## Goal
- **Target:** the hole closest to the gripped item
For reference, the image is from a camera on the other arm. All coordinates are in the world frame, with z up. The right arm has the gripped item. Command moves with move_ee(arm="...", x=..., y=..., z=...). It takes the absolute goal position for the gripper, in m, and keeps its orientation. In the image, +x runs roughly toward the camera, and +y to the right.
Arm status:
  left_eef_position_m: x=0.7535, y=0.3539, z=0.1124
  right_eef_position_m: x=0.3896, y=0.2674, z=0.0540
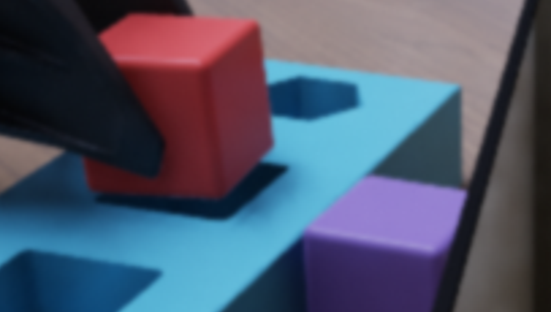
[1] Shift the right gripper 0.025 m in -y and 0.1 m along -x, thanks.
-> move_ee(arm="right", x=0.2896, y=0.2424, z=0.0540)
